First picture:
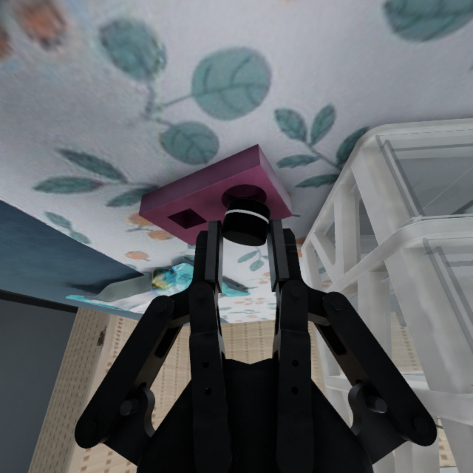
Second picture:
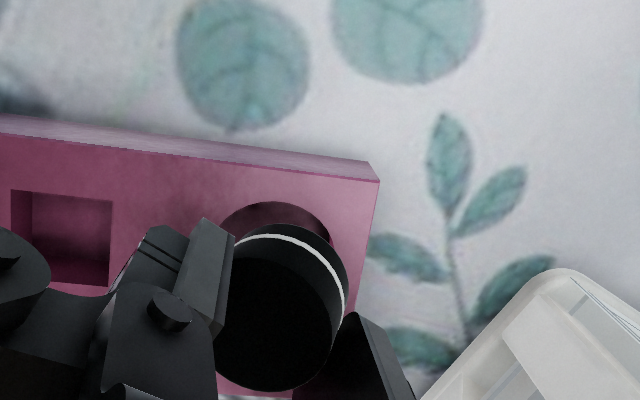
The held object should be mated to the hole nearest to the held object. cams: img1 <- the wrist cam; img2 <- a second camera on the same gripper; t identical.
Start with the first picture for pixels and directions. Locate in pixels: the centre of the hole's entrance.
[243, 199]
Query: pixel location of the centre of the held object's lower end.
[249, 207]
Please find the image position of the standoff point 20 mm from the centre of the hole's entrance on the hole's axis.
[245, 226]
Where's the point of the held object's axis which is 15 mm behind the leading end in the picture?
[244, 229]
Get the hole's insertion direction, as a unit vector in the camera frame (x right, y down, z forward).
[-0.04, -0.88, 0.47]
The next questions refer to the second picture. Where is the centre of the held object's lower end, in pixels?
[288, 279]
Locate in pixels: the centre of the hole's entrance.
[271, 262]
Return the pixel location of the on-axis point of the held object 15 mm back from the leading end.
[266, 314]
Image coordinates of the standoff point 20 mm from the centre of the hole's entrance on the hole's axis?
[273, 306]
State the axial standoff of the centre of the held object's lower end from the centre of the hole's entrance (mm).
7.4
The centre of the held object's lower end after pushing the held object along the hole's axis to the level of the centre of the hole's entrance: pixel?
[287, 264]
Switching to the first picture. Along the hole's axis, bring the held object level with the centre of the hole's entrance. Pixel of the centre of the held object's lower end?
[249, 197]
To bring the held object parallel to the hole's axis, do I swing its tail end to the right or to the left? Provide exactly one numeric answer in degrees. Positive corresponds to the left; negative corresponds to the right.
-16
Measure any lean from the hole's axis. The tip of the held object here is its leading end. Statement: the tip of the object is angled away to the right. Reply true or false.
true
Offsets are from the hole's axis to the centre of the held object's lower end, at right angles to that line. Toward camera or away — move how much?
1.3 mm away from the camera.
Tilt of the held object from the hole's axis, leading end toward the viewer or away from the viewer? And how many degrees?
10° toward
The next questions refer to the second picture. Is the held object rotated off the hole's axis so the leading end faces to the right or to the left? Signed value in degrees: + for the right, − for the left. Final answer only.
19
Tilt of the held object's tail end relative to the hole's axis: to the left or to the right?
Left
